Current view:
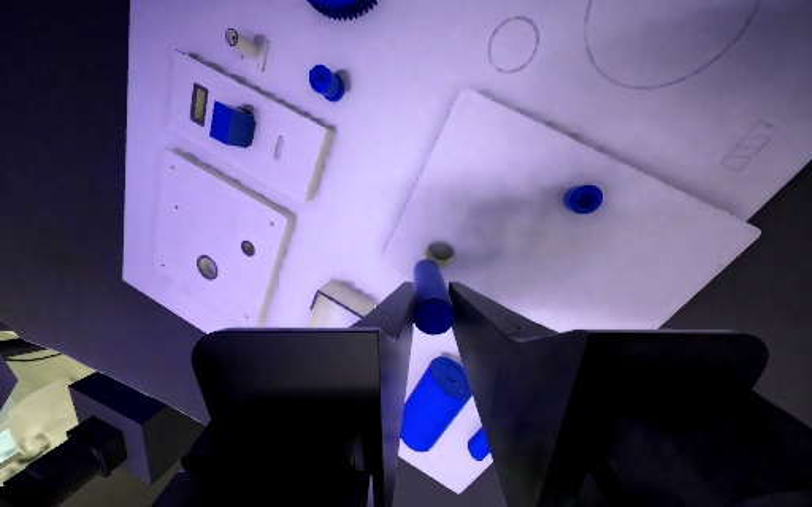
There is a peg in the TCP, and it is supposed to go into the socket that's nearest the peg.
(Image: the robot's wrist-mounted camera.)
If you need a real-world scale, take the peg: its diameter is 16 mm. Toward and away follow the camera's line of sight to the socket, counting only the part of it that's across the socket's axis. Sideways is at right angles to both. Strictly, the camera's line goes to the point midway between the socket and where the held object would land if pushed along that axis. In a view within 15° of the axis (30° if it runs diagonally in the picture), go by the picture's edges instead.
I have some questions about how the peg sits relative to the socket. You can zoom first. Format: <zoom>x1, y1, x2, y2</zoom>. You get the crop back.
<zoom>340, 170, 500, 330</zoom>
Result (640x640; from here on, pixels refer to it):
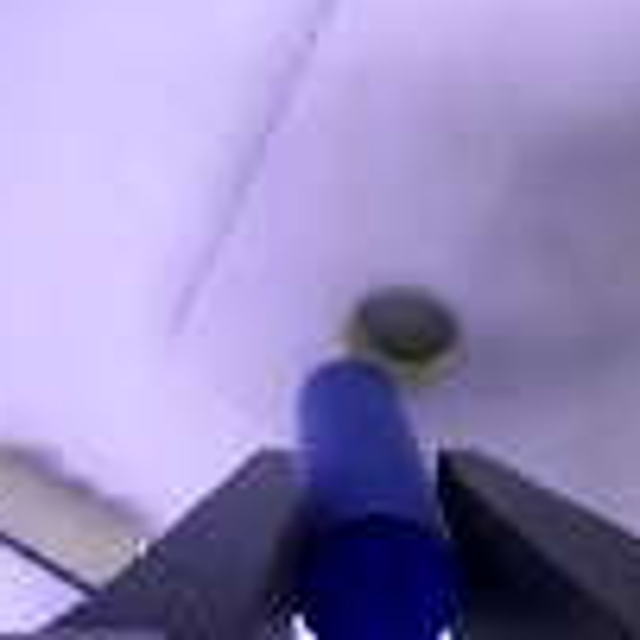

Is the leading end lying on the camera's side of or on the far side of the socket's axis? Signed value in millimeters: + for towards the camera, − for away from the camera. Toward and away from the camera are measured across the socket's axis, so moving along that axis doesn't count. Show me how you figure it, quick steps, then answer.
Leading end at x=349, y=409, socket at x=400, y=339
Gap along the axis ≈ 8.8 mm
Pushed straight in, it lands at x=358, y=389
Its miss has a component of 63.0 px away from the camera
Scale that way ≈ 6.27 px/mm
Offset = 63.0 / 6.27 = 10.0 mm
Final answer: -10.0

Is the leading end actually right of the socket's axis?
No

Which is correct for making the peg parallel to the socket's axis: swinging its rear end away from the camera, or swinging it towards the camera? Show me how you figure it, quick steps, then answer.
Leading end at x=349, y=409
30 mm back along its center line: x=364, y=501
If it were straight, that would be at x=307, y=498
The difference has a component of 18.2 px towards the camera
At about 7.78 px/mm, that's 18.2 / 7.78 = 2.3 mm
Its rear end leans asin(2.3 / 30) = 4° that way, so its leading end points away from the camera
Final answer: Away

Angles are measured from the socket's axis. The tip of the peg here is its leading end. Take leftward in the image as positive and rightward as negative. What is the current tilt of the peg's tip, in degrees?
12°

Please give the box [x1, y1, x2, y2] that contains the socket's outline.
[343, 283, 457, 392]

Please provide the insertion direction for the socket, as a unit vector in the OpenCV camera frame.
[0.24, -0.27, 0.93]

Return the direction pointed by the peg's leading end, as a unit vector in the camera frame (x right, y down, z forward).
[0.03, -0.28, 0.96]
